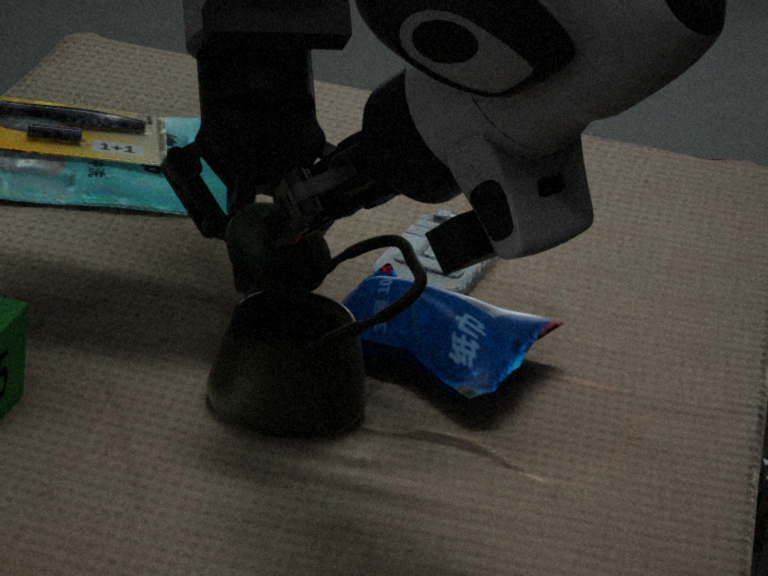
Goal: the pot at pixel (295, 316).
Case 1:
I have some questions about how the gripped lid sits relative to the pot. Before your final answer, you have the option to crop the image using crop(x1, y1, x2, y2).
crop(110, 130, 420, 440)
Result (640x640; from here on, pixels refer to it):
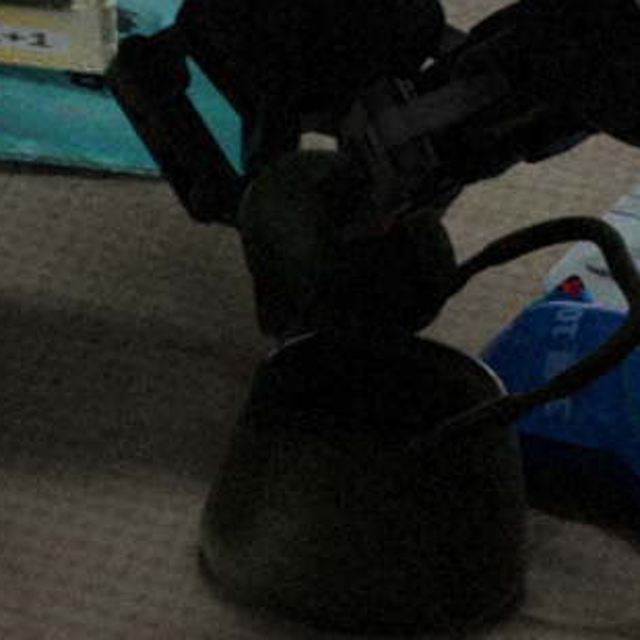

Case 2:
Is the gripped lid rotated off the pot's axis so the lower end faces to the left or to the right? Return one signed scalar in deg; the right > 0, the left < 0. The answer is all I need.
-19

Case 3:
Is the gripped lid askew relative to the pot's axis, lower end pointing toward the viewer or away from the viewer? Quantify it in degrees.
Away, 18°

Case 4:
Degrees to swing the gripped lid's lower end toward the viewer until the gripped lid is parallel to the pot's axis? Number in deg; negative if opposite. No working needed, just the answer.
18

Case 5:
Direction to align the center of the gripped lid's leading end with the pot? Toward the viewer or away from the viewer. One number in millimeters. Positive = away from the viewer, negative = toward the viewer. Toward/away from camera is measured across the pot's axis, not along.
14.7

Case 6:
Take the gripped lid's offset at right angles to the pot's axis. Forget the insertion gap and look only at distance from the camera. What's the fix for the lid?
Move it away from the camera.

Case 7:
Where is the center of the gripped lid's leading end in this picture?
[332, 268]

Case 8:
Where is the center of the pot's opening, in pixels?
[382, 384]

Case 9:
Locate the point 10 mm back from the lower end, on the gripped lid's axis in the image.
[346, 246]

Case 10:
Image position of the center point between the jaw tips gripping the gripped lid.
[368, 191]

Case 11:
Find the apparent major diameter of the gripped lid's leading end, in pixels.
194 px

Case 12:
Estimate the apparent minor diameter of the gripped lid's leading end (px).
129 px

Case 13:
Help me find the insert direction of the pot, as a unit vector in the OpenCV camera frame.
[-0.12, 0.89, 0.45]

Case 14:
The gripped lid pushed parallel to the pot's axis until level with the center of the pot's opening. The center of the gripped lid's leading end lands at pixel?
[317, 399]
